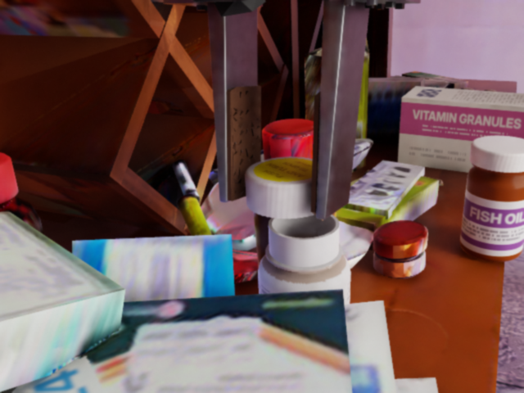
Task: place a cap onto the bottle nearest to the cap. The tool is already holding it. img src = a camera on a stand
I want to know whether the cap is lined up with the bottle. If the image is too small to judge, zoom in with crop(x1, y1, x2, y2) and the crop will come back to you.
crop(200, 110, 400, 310)
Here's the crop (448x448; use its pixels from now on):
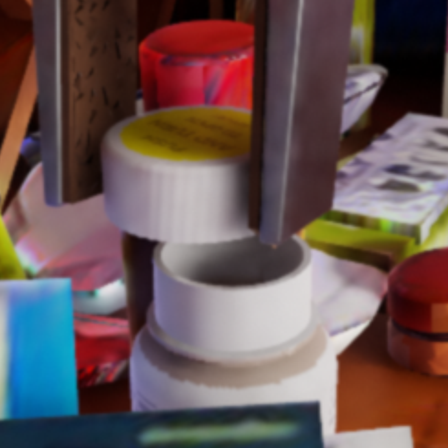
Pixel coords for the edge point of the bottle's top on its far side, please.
x=230, y=220
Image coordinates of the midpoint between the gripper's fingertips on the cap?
x=188, y=203
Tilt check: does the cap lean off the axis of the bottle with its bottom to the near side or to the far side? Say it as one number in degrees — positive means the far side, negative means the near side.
-0.7
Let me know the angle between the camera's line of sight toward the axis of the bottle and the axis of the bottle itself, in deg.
64.1 deg
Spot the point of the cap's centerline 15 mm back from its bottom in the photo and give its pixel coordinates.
x=196, y=132
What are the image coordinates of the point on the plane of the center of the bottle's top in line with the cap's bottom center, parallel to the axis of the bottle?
x=199, y=240
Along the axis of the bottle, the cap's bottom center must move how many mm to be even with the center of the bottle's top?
8 mm
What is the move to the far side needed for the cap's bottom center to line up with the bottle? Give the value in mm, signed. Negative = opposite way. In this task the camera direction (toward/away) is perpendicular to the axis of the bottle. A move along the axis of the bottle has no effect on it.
-6
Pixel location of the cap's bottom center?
x=198, y=204
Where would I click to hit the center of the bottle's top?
x=232, y=253
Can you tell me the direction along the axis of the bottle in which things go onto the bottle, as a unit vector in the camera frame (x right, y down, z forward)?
[0.04, 0.92, 0.39]
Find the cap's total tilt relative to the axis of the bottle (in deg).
0.8 deg
